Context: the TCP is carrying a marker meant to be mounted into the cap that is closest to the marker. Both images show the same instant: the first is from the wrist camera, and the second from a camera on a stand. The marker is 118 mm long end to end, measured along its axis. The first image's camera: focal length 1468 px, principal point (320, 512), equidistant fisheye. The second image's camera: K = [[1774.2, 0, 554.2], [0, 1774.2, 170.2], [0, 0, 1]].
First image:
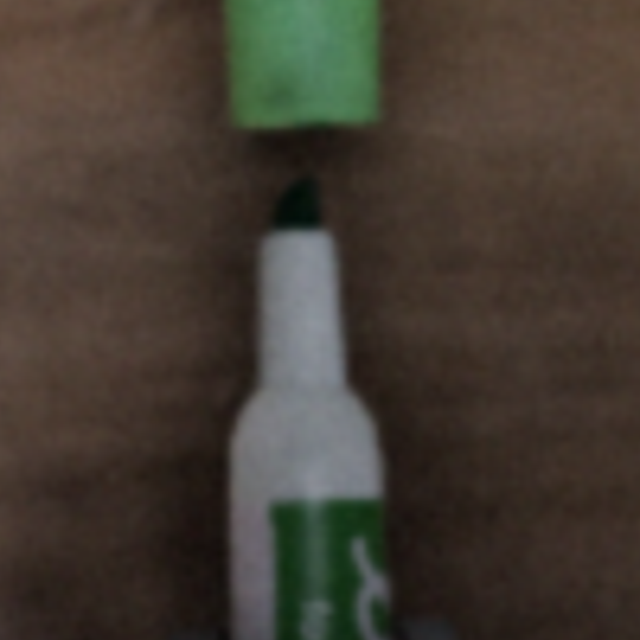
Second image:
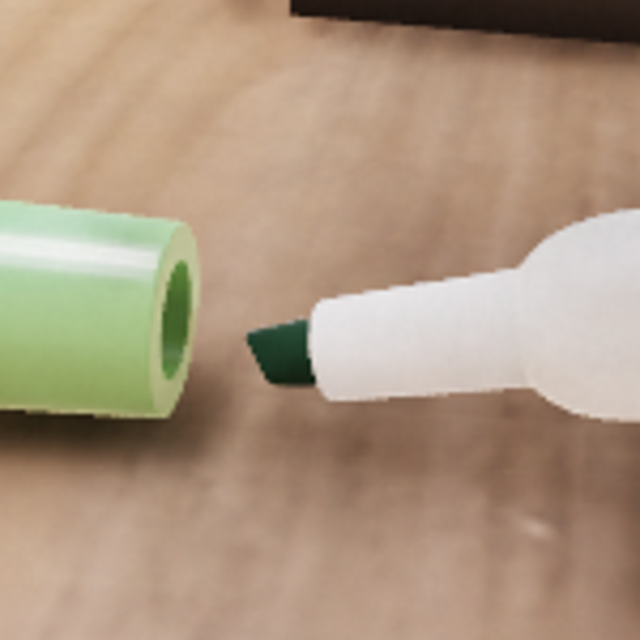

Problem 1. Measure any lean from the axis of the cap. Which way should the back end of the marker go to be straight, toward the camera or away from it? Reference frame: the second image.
Away from the camera, by 8°.
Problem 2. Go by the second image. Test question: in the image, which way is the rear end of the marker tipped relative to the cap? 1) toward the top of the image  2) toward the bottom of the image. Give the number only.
1
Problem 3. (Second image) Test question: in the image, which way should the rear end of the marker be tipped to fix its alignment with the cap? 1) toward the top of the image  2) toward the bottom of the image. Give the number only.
2
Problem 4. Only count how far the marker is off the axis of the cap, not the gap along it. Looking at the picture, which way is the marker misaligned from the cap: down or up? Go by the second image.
Down
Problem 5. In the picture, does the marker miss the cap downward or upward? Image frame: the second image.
It misses downward in the picture.
